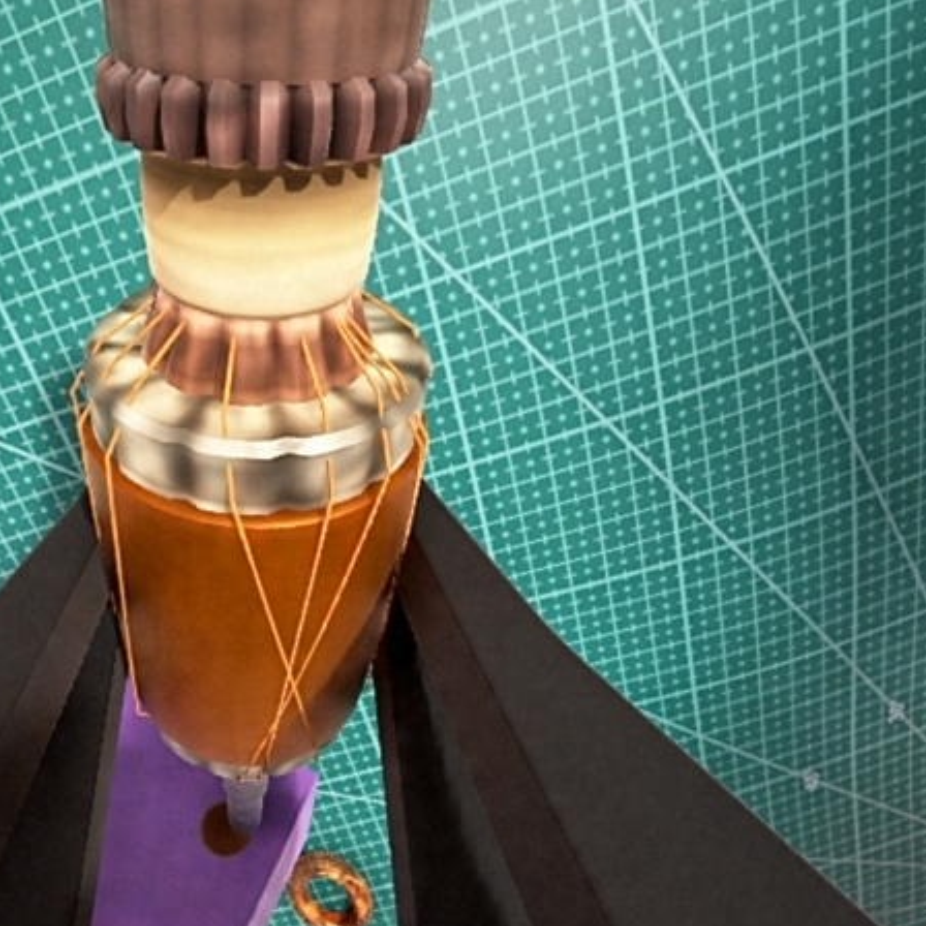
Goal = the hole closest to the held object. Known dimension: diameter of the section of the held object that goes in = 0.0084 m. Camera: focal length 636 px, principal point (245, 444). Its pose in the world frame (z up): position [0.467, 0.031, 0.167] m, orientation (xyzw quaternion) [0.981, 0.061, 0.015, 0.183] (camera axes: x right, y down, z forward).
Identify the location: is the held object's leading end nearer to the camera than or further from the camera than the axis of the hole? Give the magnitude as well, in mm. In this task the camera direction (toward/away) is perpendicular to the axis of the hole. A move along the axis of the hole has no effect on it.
1.7 mm further
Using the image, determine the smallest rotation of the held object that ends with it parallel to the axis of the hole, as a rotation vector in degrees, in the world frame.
[-1, 0, 0]
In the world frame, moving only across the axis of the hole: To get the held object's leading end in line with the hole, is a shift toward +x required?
no
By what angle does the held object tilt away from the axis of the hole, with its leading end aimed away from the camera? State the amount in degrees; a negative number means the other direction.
1
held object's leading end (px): (244, 817)
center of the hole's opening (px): (225, 828)
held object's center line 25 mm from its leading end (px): (246, 761)
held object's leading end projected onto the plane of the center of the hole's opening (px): (244, 818)
